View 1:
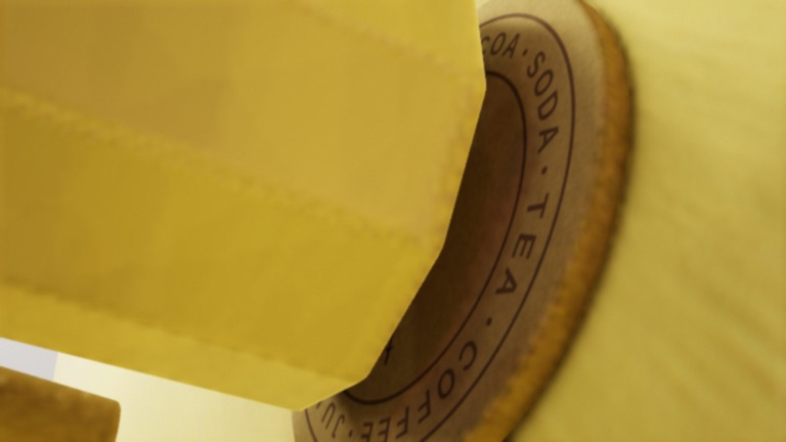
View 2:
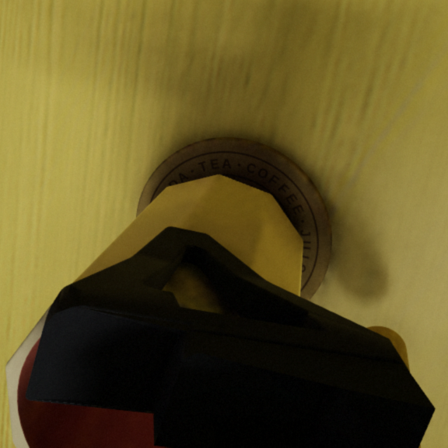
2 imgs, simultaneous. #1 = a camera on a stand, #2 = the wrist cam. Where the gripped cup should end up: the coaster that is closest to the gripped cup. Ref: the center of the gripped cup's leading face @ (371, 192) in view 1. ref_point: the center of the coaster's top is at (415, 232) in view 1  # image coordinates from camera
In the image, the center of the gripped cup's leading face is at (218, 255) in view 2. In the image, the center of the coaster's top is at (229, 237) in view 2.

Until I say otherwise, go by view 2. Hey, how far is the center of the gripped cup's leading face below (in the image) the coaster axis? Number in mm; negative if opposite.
5.8

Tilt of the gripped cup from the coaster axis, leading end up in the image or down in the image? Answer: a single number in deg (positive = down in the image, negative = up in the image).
-2

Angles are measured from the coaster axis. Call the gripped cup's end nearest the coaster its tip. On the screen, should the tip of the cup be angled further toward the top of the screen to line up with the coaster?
No
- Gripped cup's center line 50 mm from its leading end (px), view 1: (96, 91)
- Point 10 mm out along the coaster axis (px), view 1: (367, 211)
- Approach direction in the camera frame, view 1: [0.85, 0.37, 0.38]
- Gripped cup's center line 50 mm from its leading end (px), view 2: (191, 315)
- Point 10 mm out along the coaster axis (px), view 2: (223, 245)
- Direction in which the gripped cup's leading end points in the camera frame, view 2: [0.15, -0.23, 0.96]
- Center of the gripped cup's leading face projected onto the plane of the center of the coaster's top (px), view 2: (223, 248)
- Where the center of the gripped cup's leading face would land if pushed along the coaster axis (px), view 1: (411, 210)
